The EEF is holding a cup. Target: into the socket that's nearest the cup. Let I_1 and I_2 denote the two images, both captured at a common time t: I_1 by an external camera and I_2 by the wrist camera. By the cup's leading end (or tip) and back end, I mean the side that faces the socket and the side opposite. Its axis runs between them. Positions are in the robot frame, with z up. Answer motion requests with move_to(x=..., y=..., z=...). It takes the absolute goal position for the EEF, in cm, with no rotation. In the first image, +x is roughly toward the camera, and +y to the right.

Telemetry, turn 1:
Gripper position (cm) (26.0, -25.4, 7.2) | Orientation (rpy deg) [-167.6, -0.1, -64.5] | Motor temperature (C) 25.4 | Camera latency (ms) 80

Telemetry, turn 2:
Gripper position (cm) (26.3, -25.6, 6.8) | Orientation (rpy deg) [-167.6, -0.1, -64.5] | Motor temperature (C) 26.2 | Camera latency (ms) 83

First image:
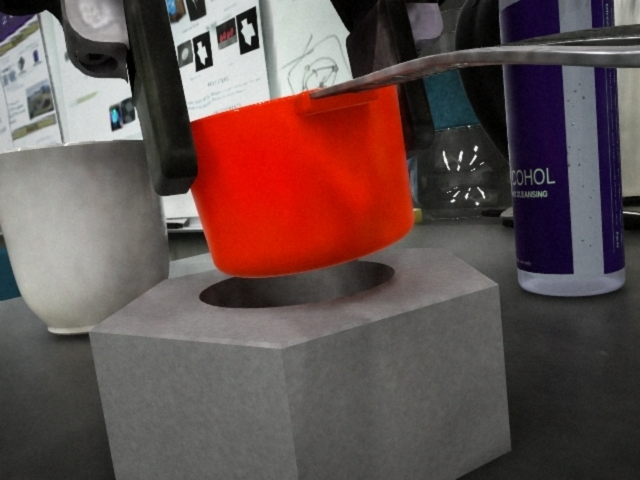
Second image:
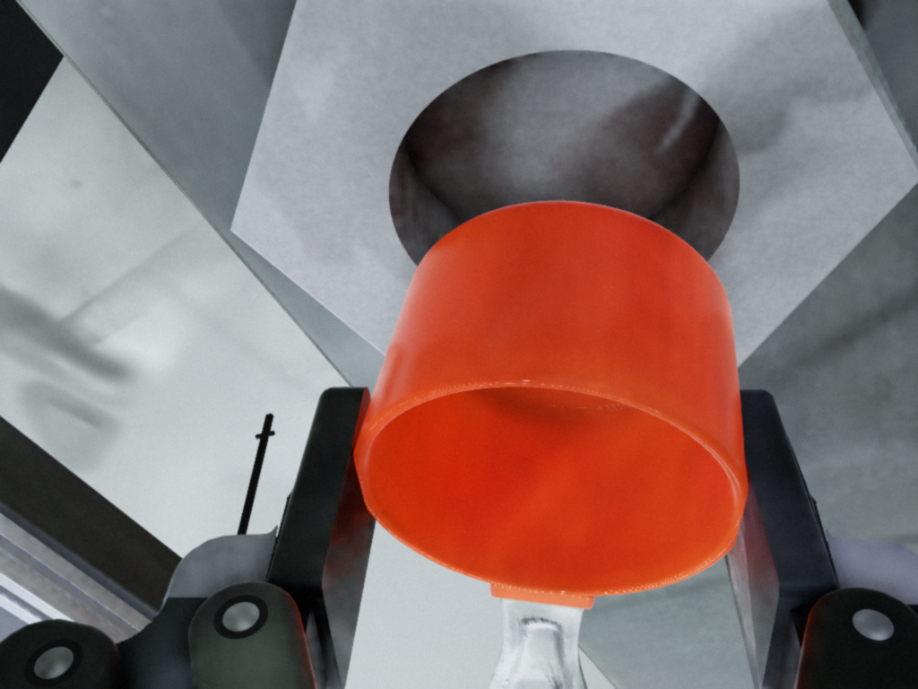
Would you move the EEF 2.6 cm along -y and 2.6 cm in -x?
move_to(x=23.7, y=-28.2, z=6.8)
